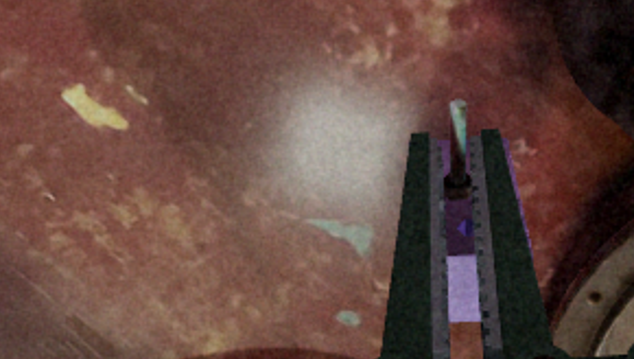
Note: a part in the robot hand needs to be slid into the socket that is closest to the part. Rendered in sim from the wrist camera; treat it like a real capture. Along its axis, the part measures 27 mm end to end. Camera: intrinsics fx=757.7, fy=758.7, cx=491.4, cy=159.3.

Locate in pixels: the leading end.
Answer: [457, 192]
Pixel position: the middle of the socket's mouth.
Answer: [474, 227]
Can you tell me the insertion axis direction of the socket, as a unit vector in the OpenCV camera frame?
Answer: [0.00, 0.88, 0.47]
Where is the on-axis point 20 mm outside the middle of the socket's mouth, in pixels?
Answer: [474, 165]
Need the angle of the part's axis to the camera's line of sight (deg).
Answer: 54
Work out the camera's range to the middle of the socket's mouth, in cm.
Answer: 21.5 cm
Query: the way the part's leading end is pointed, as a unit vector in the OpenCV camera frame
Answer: [0.00, 0.84, 0.55]
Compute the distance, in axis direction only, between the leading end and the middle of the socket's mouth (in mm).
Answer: 15.1
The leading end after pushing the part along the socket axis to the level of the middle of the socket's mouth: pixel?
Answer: [459, 239]
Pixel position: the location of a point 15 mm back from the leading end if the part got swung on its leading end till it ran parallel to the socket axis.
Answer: [456, 141]
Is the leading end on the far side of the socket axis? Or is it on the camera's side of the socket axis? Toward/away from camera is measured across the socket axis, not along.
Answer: camera's side
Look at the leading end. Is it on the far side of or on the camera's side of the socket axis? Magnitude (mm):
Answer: 5.9 mm to the camera's side
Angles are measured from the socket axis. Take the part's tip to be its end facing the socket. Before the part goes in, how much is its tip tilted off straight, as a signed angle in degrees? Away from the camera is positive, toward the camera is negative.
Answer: +5°
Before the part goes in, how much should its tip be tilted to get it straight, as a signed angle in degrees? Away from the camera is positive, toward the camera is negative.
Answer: -5°
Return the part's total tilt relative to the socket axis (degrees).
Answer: 5
